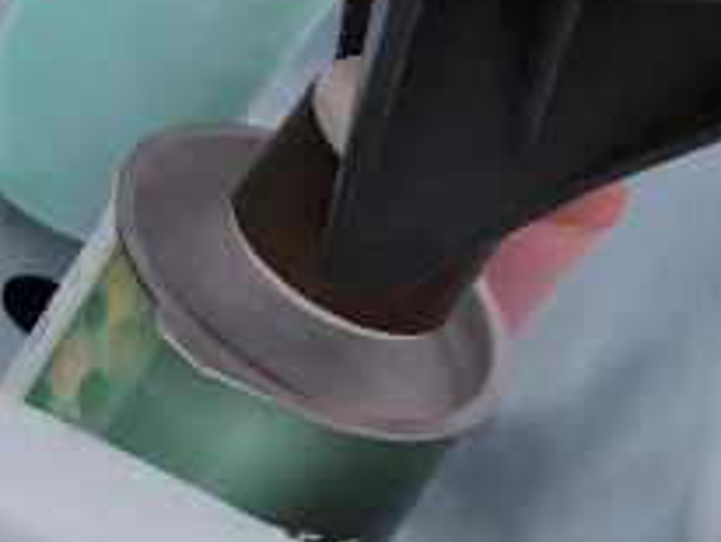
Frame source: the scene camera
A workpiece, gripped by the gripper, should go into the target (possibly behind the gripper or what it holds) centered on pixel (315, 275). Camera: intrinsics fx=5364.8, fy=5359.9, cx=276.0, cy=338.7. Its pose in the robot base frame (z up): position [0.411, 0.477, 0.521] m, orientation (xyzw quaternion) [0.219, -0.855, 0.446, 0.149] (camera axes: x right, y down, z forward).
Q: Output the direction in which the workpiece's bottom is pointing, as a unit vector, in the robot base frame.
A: [0.06, 0.02, -1.00]
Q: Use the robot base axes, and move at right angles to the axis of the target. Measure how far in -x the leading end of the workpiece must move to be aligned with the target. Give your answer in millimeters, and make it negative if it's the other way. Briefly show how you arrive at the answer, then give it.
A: Move right ≈ -1.6 mm, along [-1.00, 0.07, 0.00]
Move away from the camera ≈ -0.4 mm, along [-0.07, -1.00, 0.00]
x: -1.6 × -1.0 + -0.4 × -0.07 = 1.6 mm
=> -1.6
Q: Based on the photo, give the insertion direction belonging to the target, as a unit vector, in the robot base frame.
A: [0.00, 0.00, -1.00]
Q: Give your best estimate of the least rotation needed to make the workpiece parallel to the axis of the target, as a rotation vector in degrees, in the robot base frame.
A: [-1, 3, 0]
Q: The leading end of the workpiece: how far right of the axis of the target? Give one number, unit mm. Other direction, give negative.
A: +1.6
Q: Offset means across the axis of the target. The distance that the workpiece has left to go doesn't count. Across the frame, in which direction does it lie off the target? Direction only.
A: right
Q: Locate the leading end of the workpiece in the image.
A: [328, 275]
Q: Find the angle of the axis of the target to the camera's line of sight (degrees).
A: 57
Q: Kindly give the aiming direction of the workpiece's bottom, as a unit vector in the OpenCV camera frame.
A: [-0.50, 0.68, 0.54]
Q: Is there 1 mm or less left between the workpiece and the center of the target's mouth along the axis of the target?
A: Yes
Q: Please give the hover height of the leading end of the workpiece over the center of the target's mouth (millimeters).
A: 0.9
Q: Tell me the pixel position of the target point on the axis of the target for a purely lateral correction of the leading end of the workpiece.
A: [318, 270]
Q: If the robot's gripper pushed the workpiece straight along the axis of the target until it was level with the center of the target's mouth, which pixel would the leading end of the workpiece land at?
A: [325, 279]
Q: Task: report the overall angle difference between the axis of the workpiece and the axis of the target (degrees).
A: 4
